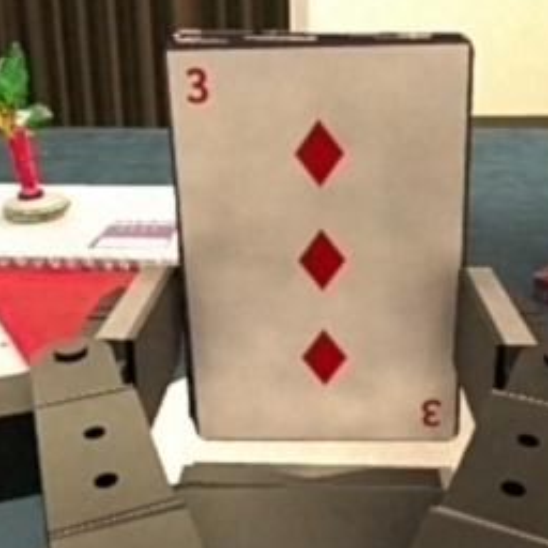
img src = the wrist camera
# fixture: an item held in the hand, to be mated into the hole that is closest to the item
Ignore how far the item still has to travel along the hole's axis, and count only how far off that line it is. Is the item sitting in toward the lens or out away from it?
in
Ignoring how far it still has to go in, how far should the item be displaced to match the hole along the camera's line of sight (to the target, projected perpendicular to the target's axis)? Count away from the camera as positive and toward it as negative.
+3.6 mm
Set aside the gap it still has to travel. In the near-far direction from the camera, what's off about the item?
It's too near the camera.
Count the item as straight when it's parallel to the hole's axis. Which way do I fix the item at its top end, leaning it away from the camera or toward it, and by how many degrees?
Away from the camera, 3°
